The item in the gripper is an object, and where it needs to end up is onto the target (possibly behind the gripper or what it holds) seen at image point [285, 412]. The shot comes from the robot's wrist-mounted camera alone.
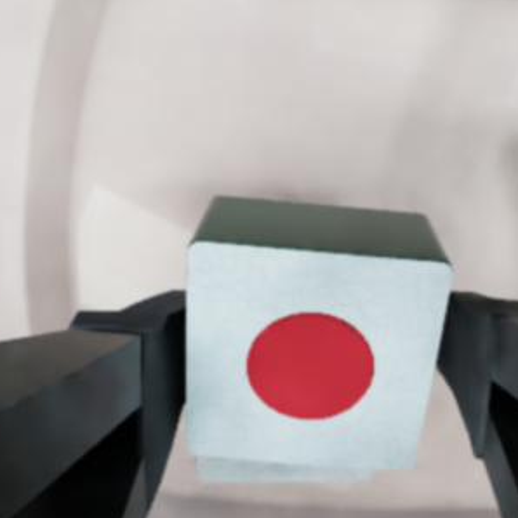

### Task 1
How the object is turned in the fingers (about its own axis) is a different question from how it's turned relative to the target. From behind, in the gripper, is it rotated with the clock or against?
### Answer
with
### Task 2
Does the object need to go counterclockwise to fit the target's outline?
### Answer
Yes
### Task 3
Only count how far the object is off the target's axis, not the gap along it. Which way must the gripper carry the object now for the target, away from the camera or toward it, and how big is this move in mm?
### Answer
Away from the camera, 24 mm.
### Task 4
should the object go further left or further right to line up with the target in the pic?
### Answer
further left
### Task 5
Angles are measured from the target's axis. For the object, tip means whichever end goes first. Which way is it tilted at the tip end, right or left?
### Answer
right
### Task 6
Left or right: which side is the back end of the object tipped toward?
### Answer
Left
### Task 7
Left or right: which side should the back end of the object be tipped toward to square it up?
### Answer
Right
